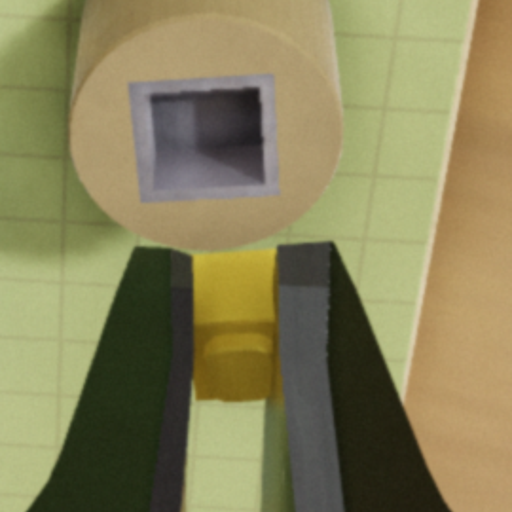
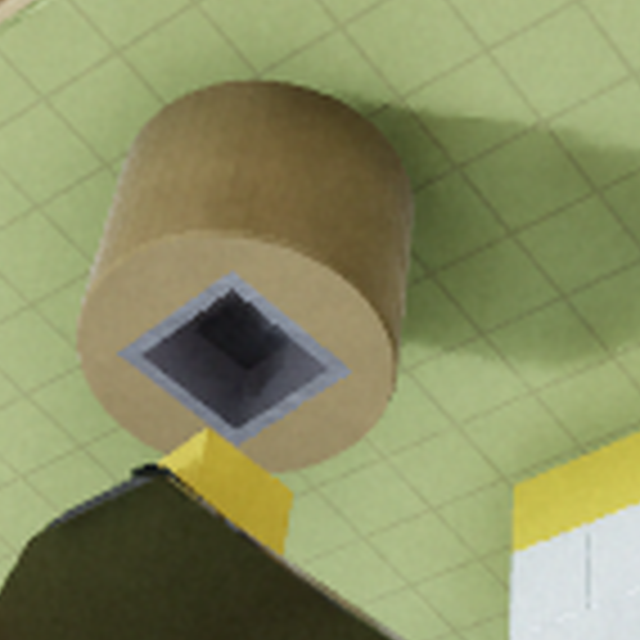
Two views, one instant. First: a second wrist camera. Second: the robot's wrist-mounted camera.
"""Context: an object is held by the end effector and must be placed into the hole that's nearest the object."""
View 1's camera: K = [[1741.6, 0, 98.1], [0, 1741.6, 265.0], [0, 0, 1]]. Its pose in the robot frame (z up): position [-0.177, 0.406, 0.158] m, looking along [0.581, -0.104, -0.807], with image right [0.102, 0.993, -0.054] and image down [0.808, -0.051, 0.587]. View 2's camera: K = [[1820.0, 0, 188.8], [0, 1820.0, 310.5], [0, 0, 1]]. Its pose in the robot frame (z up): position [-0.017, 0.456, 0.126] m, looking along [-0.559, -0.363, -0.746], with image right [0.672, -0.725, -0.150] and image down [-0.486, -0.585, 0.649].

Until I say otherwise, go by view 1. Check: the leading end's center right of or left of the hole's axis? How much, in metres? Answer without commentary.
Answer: Right, 0.0029 m
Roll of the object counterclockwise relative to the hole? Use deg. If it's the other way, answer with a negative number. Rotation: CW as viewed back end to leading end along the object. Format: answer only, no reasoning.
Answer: 1
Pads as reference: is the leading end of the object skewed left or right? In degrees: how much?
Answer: 0 deg
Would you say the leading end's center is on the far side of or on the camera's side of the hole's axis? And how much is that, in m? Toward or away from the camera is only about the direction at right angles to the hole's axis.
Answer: Far side, 0.0038 m
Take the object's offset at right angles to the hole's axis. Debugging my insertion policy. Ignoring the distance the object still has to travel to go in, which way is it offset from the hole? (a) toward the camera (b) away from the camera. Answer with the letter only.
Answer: b
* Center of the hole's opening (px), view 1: [205, 140]
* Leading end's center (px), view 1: [239, 289]
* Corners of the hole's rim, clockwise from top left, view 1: [143, 94], [259, 87], [265, 184], [153, 190]
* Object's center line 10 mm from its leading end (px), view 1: [240, 364]
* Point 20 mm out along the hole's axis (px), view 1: [204, 270]
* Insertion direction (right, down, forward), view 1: [0.05, -0.59, 0.81]
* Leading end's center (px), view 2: [212, 485]
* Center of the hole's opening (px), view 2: [234, 362]
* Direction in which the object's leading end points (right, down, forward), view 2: [0.16, -0.65, 0.74]
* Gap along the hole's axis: 0.0175 m
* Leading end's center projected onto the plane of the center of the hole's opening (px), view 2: [245, 317]
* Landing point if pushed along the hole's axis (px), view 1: [236, 175]
